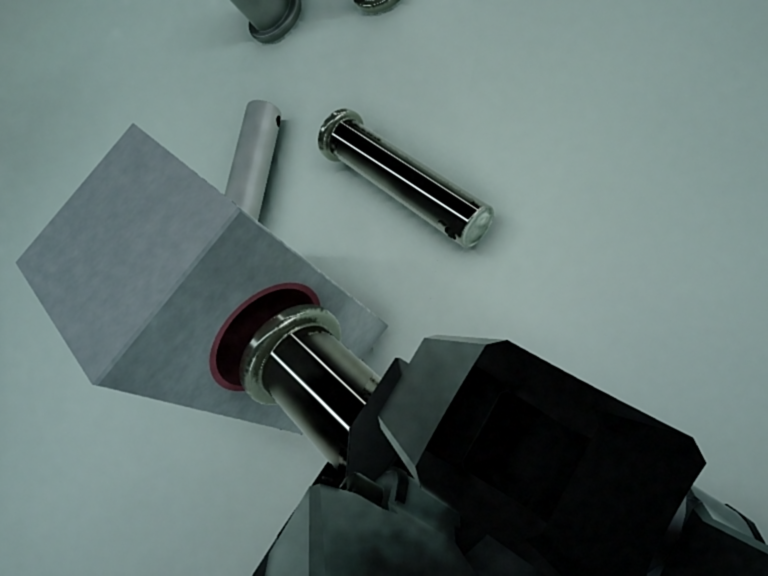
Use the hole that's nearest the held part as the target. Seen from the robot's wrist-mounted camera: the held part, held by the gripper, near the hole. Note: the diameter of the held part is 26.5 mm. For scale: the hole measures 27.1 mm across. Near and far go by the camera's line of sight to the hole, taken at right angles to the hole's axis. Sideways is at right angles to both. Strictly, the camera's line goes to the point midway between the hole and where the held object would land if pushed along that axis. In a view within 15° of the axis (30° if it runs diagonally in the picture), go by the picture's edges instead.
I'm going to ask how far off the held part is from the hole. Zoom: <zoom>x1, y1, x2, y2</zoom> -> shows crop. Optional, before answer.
<zoom>150, 210, 410, 470</zoom>
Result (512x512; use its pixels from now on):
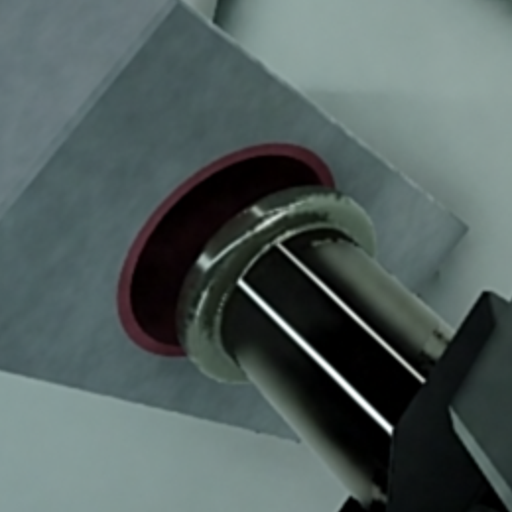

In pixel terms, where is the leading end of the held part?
(271, 276)

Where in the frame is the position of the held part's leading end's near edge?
(218, 223)

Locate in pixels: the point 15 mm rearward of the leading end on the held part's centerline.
(345, 350)

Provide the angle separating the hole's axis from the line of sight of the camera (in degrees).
52 deg

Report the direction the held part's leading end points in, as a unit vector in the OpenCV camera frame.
[-0.66, -0.49, 0.58]

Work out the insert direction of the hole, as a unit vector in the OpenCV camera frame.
[-0.68, -0.51, 0.53]

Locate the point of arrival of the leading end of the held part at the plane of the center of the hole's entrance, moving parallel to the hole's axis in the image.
(256, 261)

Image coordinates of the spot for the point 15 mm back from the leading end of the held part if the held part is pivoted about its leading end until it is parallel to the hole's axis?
(349, 352)

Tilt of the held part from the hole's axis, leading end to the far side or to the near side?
Far side

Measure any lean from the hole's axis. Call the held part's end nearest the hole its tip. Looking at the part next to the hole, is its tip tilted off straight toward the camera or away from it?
Its tip is tilted off away from the camera.

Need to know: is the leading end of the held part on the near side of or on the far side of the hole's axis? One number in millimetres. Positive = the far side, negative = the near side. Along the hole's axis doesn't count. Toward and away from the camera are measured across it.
4.1
